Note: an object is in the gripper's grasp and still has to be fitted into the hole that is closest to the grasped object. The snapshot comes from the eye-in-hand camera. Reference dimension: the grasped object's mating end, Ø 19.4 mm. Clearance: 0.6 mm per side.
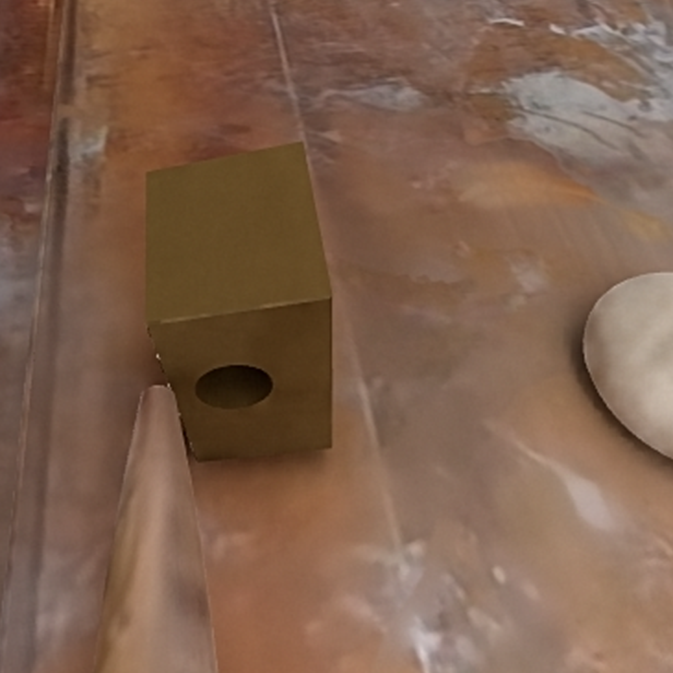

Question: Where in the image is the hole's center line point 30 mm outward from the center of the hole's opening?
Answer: [241, 491]

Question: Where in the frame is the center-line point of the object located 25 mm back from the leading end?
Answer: [157, 477]

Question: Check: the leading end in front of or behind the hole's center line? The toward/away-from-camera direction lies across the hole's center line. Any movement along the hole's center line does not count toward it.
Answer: In front

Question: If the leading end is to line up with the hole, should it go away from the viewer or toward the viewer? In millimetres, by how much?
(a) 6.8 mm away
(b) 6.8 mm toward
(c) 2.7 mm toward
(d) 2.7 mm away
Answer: a

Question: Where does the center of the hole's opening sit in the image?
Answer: [233, 388]

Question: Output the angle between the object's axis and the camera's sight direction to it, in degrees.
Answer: 56

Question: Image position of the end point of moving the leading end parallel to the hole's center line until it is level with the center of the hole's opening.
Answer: [158, 376]

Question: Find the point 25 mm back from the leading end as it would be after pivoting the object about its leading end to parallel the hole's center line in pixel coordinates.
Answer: [158, 477]

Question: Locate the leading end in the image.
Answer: [158, 389]

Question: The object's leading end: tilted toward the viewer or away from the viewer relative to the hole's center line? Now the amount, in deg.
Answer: 0 degrees
